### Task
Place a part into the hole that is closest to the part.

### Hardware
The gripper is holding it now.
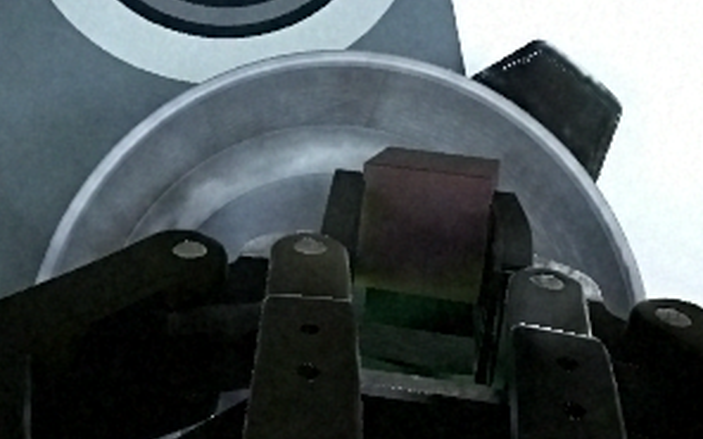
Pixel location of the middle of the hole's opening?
(424, 310)

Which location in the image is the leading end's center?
(423, 277)

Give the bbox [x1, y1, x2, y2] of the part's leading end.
[352, 254, 488, 305]

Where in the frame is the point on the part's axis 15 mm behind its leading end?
(431, 208)

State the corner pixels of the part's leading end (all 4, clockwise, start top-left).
(377, 254), (488, 270), (478, 305), (352, 285)

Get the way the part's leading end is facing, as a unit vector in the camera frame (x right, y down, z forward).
[-0.09, 0.98, 0.15]

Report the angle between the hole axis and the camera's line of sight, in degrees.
72°

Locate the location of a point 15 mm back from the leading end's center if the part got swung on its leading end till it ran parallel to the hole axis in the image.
(434, 209)

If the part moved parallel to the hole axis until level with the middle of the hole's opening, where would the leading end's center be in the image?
(418, 312)

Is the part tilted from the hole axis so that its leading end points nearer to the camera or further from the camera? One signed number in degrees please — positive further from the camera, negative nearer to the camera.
0

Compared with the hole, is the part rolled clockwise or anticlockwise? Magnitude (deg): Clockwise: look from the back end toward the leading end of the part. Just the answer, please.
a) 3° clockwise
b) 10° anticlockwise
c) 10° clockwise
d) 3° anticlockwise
c

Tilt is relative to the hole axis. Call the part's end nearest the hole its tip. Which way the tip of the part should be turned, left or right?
It should be turned to the left.

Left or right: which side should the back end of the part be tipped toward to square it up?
Right

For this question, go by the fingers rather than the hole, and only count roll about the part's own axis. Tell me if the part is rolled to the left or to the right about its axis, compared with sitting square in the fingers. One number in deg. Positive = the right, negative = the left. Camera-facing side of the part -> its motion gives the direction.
-10

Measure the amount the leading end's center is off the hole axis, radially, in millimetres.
2.4 mm
